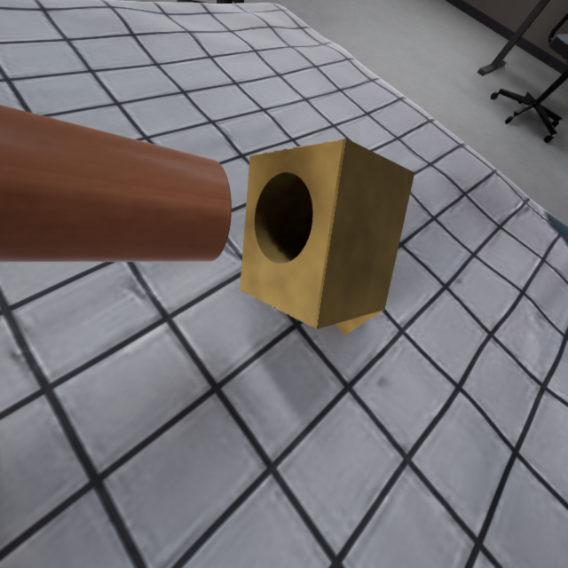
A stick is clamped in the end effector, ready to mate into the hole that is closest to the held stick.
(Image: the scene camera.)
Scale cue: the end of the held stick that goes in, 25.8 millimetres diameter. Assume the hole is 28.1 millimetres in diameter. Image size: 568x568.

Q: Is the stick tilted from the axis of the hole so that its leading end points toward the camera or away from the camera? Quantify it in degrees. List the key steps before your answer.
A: If it were straight, the stick would be seen about 64° from end-on
It's seen about 67° from end-on
Its tail end leans 67 - 64 = 3° away from the camera, so its leading end points toward the camera
Answer: Toward, 3 degrees
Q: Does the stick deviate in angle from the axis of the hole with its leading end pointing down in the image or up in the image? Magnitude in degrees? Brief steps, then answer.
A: Leading end at [209, 212]
20 mm back along its center line: [121, 202]
If it were straight, that would be at [122, 202]
The difference has a component of 0.6 px up in the image
At about 4.84 px/mm, that's 0.6 / 4.84 = 0.1 mm
Its tail end leans asin(0.1 / 20) = 0° that way
Answer: 0 degrees
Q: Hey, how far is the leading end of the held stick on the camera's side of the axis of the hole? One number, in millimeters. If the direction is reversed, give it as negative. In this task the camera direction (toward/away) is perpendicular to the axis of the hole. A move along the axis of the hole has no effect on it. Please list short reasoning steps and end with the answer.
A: Leading end at [209, 212], hole at [280, 219]
Gap along the axis ≈ 23.1 mm
Pushed straight in, it lands at [276, 220]
Its miss has a component of 3.0 px away from the camera
Scale that way ≈ 2.0 px/mm
Offset = 3.0 / 2.0 = 1.5 mm
Answer: -1.5
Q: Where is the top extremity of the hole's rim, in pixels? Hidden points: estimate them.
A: [284, 172]
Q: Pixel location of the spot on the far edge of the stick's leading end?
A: [192, 210]
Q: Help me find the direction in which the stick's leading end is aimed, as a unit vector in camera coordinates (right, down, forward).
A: [0.78, -0.06, 0.62]
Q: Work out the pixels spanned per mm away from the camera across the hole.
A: 2.0
